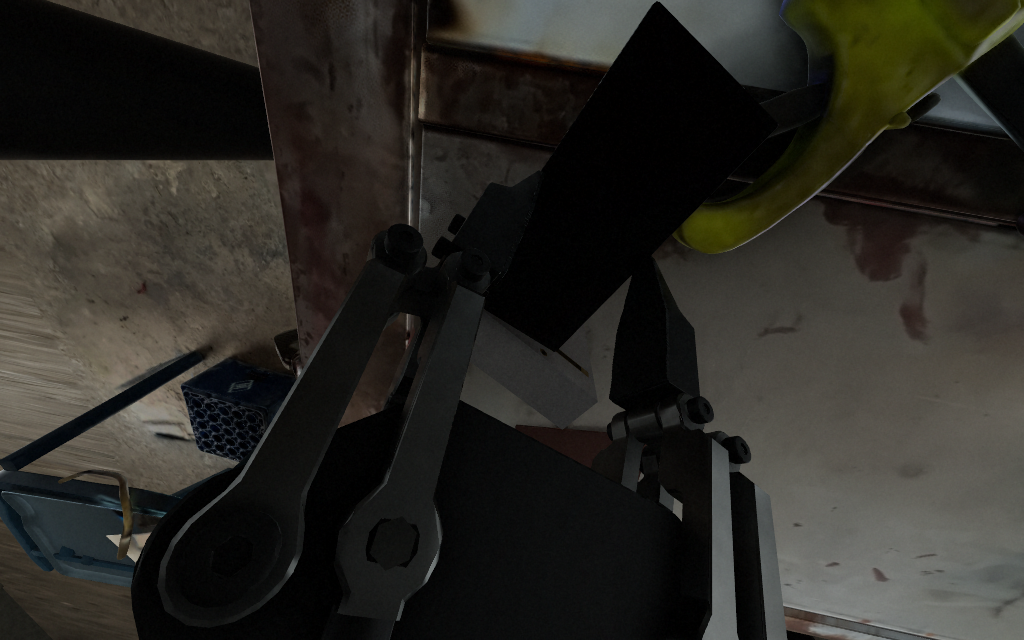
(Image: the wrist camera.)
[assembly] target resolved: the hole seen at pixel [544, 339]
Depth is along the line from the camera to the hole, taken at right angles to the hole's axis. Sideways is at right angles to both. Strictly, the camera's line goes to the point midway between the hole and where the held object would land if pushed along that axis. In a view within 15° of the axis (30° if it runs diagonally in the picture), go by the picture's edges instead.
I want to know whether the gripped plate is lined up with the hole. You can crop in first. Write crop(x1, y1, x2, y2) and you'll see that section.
crop(300, 20, 770, 490)
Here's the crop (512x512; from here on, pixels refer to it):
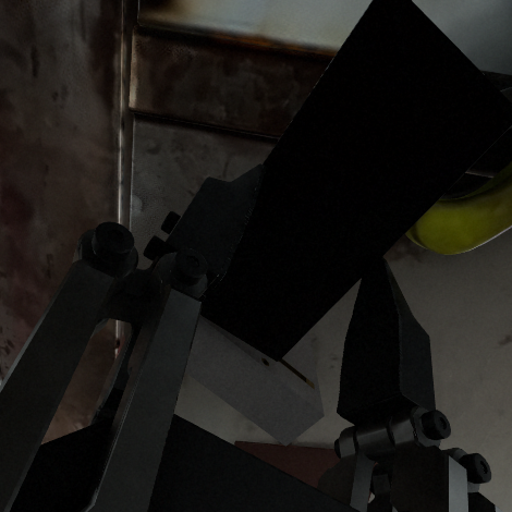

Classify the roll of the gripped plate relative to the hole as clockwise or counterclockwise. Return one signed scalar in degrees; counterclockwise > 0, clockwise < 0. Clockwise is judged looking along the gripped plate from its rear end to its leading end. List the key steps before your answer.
Across its leading end, its midline runs from [173, 297] to [277, 360]
Matched to the hole, that would run from [174, 294] to [277, 364]
So it's rolled about 6° counterclockwise
So: 6

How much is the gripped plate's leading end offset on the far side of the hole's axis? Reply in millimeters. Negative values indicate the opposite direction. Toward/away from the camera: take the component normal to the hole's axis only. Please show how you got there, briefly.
Leading end at [227, 330], hole at [266, 348]
Gap along the axis ≈ 5.3 mm
Pushed straight in, it lands at [219, 338]
Its miss has a component of 25.5 px toward the camera
Scale that way ≈ 0.89 px/mm
Offset = 25.5 / 0.89 = 28.7 mm
So: -28.7

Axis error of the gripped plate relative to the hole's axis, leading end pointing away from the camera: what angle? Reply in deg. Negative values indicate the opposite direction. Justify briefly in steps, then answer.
If it were straight, the gripped plate would be seen about 66° from end-on
It's seen about 60° from end-on
Its rear end leans 66 - 60 = 6° toward the camera, so its leading end points away from the camera
So: 6

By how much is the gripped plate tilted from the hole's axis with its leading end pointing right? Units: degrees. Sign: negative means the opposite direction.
3

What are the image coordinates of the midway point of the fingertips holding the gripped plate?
[319, 217]

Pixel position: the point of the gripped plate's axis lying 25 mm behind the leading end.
[264, 286]

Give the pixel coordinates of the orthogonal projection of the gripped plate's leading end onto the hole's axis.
[273, 341]
